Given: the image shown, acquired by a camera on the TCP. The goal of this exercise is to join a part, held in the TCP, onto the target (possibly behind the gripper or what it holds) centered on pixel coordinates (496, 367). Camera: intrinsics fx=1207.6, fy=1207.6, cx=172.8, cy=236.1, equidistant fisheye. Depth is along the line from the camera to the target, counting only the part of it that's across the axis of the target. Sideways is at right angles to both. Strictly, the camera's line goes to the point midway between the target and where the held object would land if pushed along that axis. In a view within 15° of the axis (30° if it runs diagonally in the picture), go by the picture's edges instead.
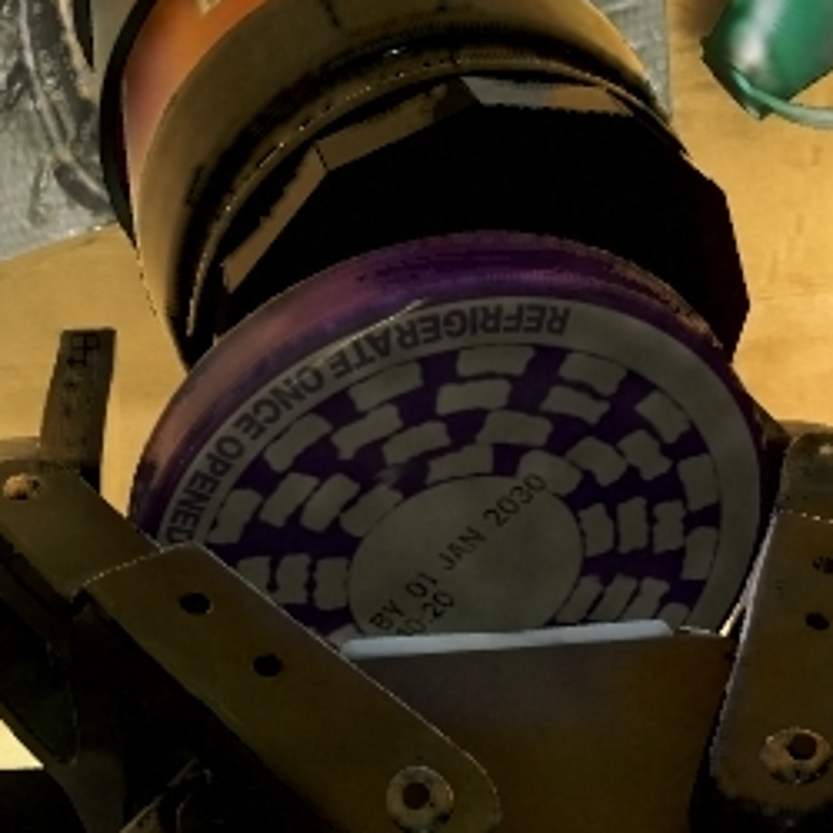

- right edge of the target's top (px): (743, 247)
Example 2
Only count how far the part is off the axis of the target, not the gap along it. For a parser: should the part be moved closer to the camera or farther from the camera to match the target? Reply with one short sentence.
It should be moved closer to the camera.
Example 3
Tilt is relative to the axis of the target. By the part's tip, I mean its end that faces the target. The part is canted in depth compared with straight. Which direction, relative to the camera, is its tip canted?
Away from the camera
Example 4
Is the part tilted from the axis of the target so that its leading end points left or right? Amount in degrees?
0 degrees
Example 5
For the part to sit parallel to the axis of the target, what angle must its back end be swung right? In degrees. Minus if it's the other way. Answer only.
0
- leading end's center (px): (449, 526)
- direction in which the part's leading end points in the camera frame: [-0.02, -0.39, 0.92]
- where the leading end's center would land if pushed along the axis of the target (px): (429, 472)
